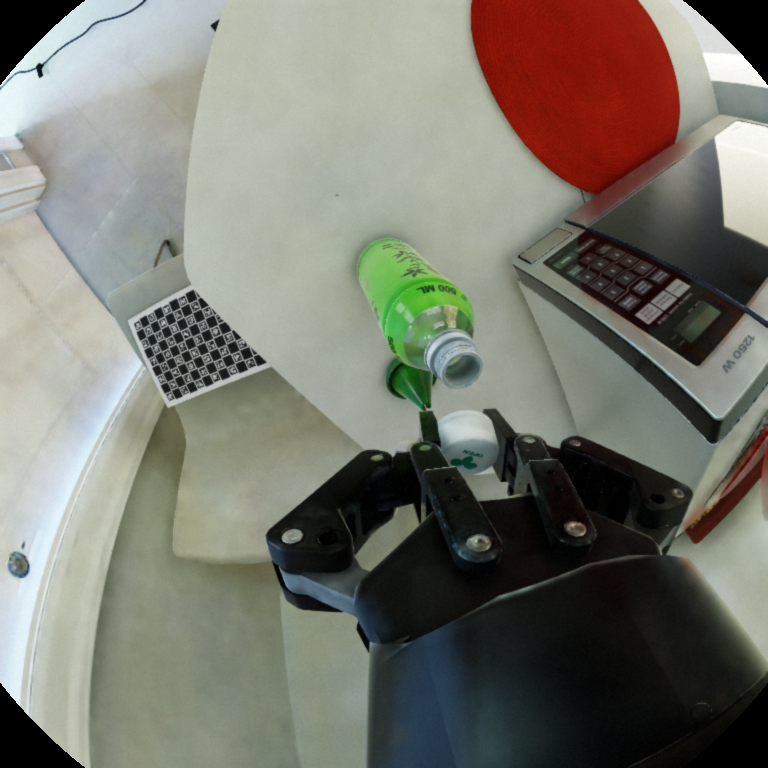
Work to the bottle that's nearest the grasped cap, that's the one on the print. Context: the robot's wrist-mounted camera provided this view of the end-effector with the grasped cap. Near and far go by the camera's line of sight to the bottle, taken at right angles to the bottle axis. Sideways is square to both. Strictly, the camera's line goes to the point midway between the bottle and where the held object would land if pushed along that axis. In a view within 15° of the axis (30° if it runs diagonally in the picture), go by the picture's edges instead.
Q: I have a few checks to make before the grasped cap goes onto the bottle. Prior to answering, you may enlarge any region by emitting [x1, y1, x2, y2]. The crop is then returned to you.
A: [360, 320, 550, 510]
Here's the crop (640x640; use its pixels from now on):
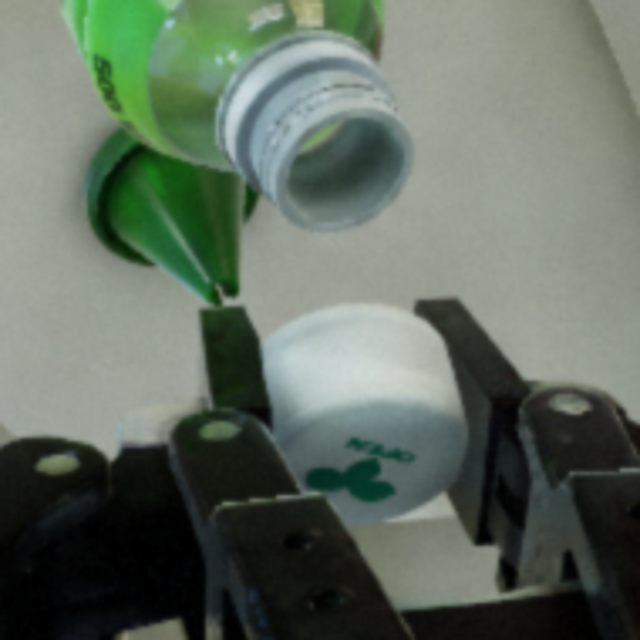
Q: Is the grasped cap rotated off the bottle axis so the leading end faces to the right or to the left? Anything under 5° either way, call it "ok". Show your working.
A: Leading end at (345, 373)
10 mm back along its center line: (356, 427)
If it were straight, that would be at (371, 423)
The difference has a component of 15.8 px to the left
At about 7.31 px/mm, that's 15.8 / 7.31 = 2.2 mm
Its rear end leans asin(2.2 / 10) = 13° that way, so its leading end points to the right
So: Right
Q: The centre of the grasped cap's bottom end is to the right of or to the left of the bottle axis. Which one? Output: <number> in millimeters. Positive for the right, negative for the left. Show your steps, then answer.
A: Leading end at (345, 373), bottle at (346, 172)
Gap along the axis ≈ 37.0 mm
Pushed straight on, it lands at (262, 221)
Its miss has a component of 96.9 px to the left
Scale that way ≈ 6.0 px/mm
Offset = 96.9 / 6.0 = 16.2 mm
So: -16.2
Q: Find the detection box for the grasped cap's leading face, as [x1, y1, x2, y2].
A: [242, 298, 446, 438]
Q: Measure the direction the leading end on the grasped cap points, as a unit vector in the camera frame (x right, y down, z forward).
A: [0.01, -0.64, 0.76]
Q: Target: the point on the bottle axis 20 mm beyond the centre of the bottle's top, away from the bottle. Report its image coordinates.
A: (395, 245)
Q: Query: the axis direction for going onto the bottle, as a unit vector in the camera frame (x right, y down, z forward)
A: [-0.20, -0.58, 0.79]
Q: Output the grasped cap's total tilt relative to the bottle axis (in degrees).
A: 13°
